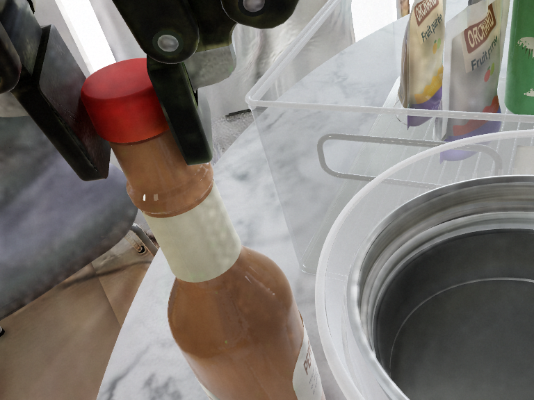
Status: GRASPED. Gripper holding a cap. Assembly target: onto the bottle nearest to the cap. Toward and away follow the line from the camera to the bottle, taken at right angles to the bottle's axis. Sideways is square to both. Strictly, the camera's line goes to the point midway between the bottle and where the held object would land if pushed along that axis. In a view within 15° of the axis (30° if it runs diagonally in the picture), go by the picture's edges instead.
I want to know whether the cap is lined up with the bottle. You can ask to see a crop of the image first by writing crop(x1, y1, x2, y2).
crop(80, 40, 240, 200)
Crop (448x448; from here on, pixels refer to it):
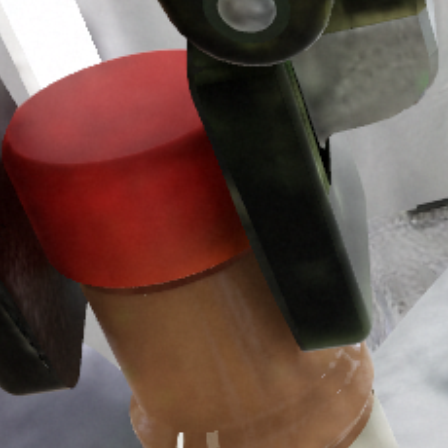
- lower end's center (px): [168, 216]
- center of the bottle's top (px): [180, 227]
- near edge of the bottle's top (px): [202, 278]
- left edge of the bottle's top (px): [71, 270]
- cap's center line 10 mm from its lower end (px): [138, 125]
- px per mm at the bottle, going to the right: 10.2
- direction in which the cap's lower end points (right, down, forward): [0.13, 0.76, 0.64]
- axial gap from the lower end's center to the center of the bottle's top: 0.15 cm
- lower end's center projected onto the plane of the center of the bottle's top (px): [174, 229]
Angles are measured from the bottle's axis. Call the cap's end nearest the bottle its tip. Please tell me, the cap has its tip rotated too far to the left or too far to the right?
Too far to the left.
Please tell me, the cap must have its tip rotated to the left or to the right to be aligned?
To the right.
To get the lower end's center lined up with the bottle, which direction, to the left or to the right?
right
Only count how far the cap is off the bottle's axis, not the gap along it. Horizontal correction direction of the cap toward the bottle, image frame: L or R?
R
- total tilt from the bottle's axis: 5 degrees
